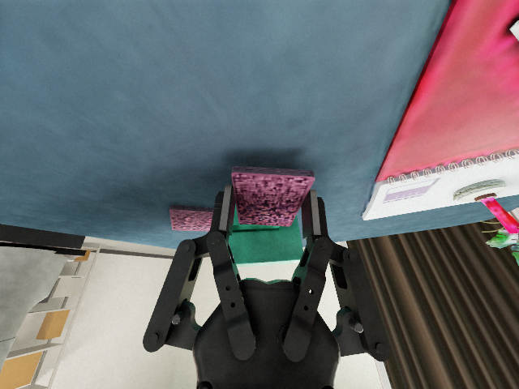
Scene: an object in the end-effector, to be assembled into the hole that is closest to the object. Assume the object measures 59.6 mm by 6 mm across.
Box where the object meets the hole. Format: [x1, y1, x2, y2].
[200, 170, 310, 280]
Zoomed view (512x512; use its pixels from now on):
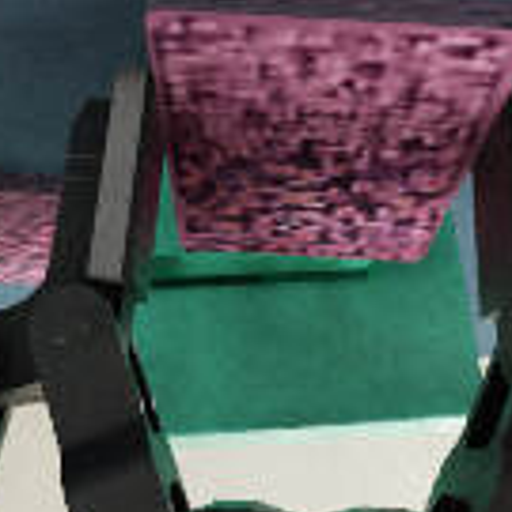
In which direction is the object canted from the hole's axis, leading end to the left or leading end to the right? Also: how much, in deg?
4 deg right
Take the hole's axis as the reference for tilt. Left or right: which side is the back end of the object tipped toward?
Left
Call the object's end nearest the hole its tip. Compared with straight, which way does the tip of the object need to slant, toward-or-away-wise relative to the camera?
Away from the camera
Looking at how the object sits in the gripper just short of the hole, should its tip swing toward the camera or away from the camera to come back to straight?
Its tip should swing 4° away from the camera.
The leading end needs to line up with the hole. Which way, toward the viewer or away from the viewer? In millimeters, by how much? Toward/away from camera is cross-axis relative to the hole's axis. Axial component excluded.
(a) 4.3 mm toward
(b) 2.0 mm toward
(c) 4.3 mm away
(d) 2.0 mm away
a
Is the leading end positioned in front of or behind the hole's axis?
behind
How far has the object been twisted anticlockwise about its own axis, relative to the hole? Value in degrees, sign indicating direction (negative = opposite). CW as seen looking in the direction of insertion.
-7
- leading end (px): (301, 244)
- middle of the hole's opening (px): (266, 267)
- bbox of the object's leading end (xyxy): [181, 227, 419, 262]
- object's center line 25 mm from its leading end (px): (309, 199)
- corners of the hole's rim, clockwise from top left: (143, 255), (382, 245), (386, 278), (143, 290)
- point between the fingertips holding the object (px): (324, 108)
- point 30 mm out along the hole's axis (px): (276, 228)
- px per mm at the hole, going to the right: 3.9
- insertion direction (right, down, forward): [-0.09, 0.47, 0.88]
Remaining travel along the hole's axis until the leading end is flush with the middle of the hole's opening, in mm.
Hard to tell at this size: roughly 0 to 15 mm. A closer look would settle it.
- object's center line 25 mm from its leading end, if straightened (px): (314, 209)
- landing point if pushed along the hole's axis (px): (295, 259)
